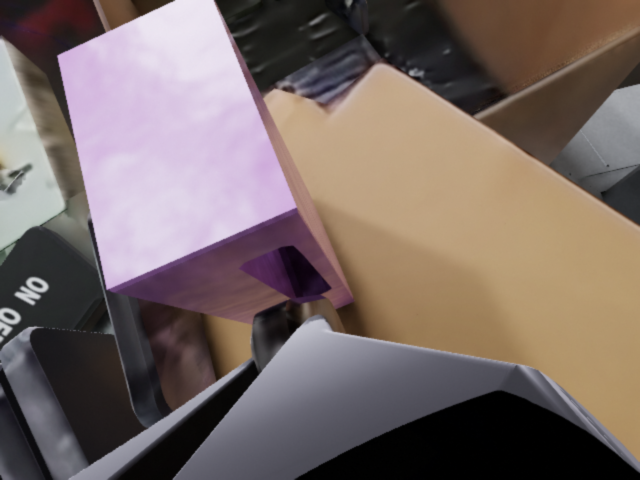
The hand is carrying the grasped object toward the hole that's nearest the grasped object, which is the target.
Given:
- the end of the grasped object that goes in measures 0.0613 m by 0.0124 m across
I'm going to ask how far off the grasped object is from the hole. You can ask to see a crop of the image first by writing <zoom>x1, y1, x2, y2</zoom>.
<zoom>160, 150, 370, 360</zoom>
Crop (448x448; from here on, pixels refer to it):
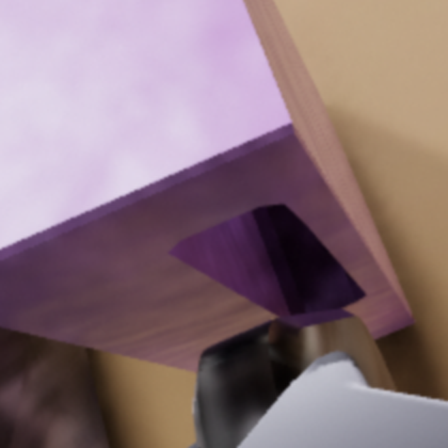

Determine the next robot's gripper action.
Swing the grasped object's rear end 9° toward the camera, pivoting on its leading end. Roll it 4° clockwise, as seen from its rear end. Move the grasped object 2.7 mm right and 1.6 mm away from the camera. Then guide it straight in.

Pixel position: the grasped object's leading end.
[285, 323]

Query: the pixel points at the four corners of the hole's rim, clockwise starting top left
[160, 248], [283, 195], [368, 296], [295, 327]

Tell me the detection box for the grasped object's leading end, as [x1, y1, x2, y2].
[193, 303, 346, 351]

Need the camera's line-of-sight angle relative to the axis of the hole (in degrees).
76

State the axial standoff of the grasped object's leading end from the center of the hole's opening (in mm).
5.6

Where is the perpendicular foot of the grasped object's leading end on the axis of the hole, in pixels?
[305, 318]

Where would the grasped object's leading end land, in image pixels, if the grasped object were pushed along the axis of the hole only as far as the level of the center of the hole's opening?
[270, 283]

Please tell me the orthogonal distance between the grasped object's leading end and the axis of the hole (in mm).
3.1
